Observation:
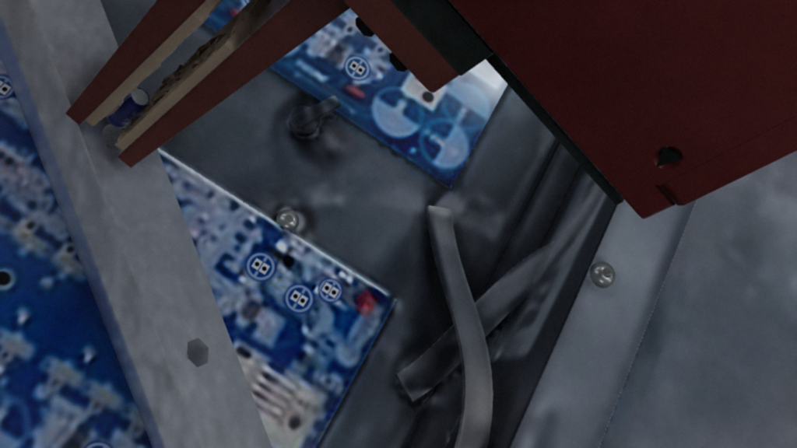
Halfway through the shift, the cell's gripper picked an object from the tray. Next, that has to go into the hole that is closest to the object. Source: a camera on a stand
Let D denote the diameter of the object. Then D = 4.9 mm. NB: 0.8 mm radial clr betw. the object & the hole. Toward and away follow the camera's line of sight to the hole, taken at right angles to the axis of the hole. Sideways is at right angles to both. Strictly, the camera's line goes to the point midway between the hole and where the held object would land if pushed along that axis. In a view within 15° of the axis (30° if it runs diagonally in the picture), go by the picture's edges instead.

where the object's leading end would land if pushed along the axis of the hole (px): (110, 122)
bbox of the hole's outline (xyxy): [102, 124, 129, 152]
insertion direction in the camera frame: [-0.79, 0.32, 0.52]
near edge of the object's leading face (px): (108, 123)
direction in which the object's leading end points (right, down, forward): [-0.67, 0.31, 0.67]
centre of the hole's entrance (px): (115, 138)
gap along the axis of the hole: 2.2 mm

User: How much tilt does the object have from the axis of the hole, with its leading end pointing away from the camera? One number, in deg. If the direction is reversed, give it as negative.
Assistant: 9.9

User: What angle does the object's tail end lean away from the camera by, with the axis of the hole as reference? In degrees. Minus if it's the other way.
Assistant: -9.9

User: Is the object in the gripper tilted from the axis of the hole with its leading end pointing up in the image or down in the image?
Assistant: down

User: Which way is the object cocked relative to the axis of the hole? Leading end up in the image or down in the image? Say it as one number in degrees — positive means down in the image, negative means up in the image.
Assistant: 5.5
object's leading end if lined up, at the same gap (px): (122, 134)
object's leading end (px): (116, 118)
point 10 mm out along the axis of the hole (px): (145, 120)
